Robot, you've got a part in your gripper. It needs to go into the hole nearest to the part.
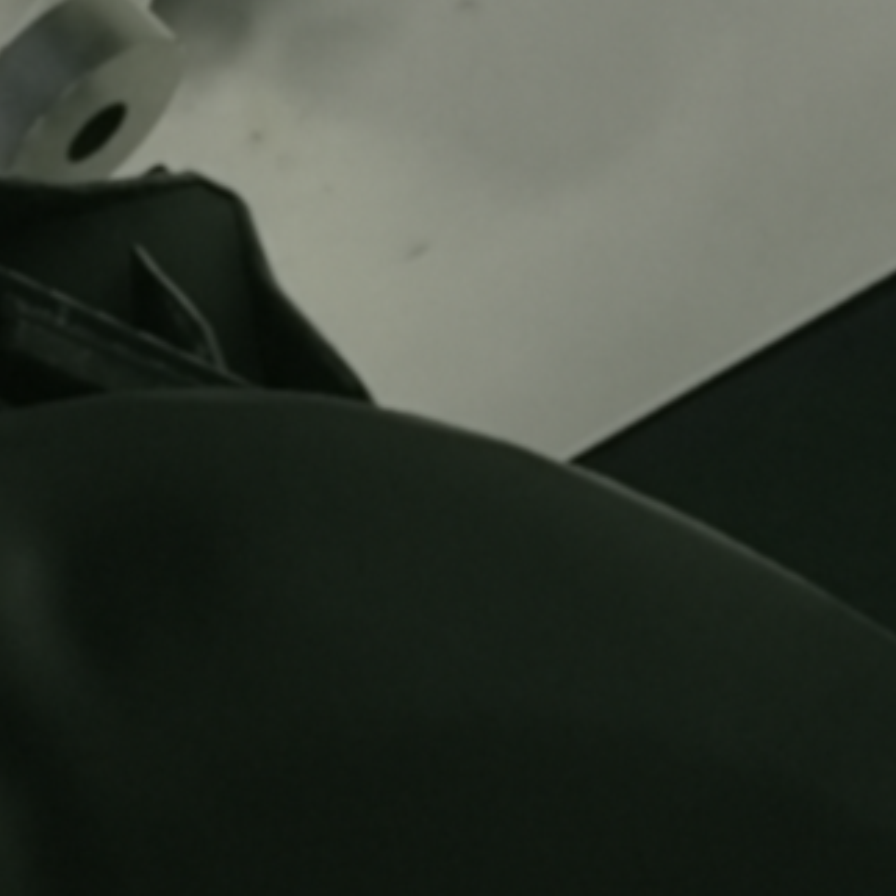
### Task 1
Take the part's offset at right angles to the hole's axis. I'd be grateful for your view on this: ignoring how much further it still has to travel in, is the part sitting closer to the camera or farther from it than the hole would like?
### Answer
farther

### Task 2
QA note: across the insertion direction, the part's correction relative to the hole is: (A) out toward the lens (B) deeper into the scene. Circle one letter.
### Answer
A

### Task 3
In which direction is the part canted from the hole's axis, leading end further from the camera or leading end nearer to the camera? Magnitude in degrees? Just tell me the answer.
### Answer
0.6 deg nearer

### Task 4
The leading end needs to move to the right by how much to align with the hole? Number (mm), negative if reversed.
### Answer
-0.3
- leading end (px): [139, 177]
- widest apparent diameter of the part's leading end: 54 px
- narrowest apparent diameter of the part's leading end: 17 px
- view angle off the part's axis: 72.1 deg
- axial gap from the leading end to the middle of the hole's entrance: 8.4 mm
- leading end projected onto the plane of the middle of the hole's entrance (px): [110, 144]
